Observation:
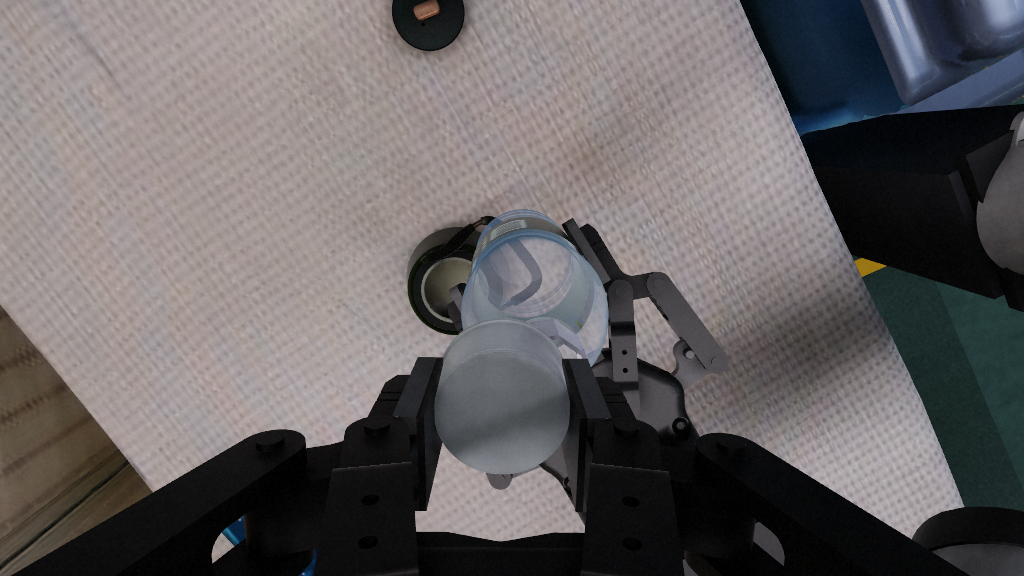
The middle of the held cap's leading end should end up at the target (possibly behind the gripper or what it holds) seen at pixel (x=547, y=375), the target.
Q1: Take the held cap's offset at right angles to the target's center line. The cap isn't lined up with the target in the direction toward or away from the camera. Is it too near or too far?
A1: Too near
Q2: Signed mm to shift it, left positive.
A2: -13.1 mm
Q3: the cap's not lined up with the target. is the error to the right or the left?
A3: to the left
